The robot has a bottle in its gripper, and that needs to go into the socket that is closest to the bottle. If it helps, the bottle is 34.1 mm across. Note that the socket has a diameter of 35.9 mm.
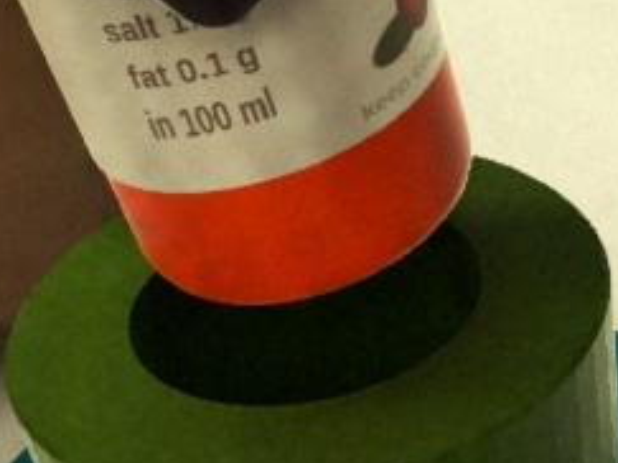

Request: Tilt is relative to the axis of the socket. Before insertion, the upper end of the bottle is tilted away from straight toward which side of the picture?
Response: Left
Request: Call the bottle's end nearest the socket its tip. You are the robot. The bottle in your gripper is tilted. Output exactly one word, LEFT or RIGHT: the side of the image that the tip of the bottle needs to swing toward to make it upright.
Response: LEFT
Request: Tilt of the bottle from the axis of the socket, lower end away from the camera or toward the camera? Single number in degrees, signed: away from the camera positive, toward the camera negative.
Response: 1
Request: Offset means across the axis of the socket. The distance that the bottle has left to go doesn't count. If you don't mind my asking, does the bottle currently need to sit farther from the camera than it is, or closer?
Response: closer
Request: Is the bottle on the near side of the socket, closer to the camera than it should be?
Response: No
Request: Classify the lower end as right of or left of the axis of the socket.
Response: Right
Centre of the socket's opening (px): [305, 293]
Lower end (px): [312, 211]
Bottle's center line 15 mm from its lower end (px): [263, 77]
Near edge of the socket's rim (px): [326, 399]
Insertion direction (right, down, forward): [0.12, 0.78, 0.62]
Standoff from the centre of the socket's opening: 0.87 cm
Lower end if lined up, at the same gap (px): [289, 220]
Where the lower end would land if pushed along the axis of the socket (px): [327, 284]
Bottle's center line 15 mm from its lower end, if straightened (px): [283, 70]
